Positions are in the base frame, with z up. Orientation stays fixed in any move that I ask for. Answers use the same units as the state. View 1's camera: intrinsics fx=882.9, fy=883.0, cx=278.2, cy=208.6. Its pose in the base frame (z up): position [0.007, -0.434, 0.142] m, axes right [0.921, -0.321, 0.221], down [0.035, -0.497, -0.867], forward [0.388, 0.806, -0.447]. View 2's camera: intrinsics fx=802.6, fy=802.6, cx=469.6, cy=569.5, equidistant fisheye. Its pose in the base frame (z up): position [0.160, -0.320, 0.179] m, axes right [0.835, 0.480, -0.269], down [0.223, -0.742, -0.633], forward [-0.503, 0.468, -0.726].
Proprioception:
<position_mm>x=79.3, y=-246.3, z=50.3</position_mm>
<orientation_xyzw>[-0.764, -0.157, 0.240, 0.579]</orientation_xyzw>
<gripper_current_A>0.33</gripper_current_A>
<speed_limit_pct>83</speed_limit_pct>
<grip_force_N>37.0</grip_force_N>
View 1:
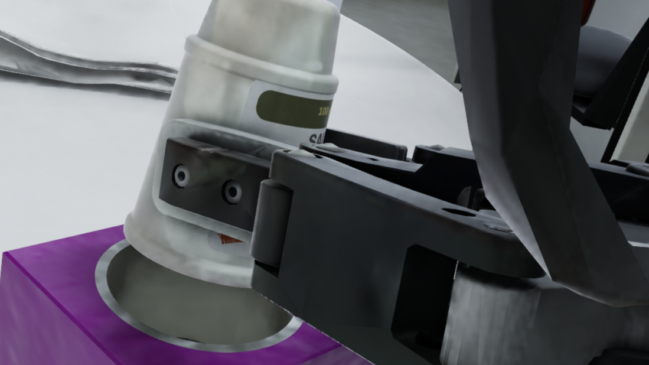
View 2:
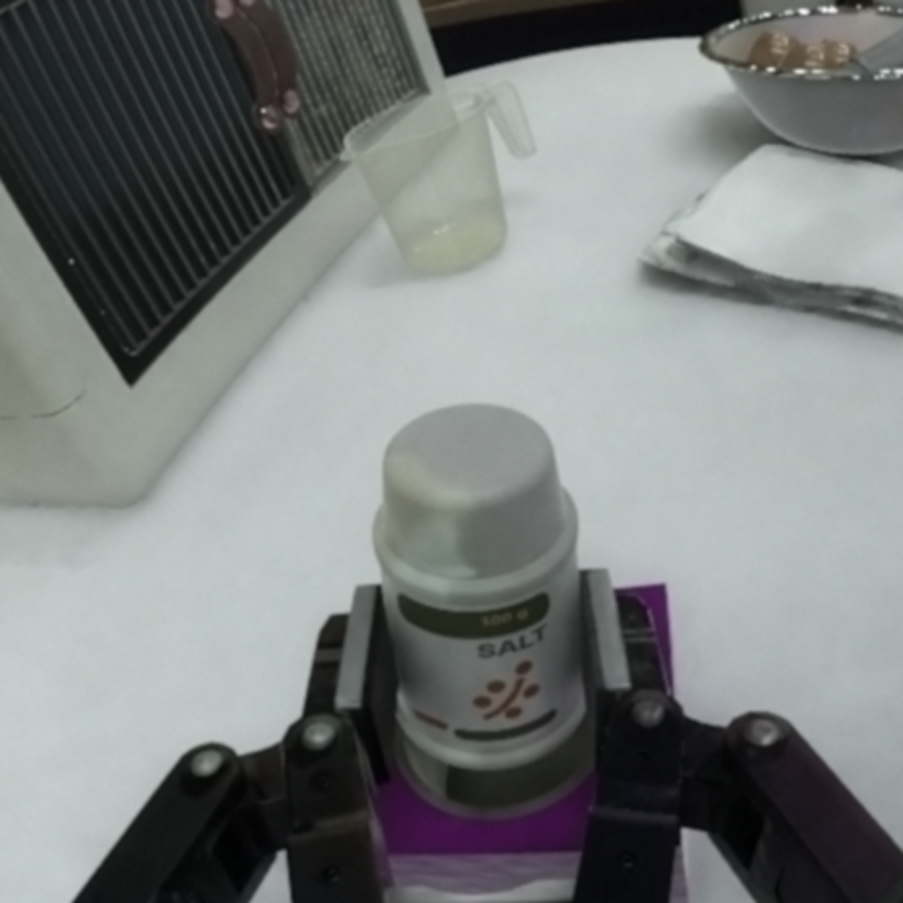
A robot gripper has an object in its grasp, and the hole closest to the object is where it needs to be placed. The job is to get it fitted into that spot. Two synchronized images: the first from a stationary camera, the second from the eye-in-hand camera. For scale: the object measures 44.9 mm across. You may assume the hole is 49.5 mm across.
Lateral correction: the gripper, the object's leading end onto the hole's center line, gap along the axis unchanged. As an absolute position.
x=79.4, y=-246.7, z=50.3
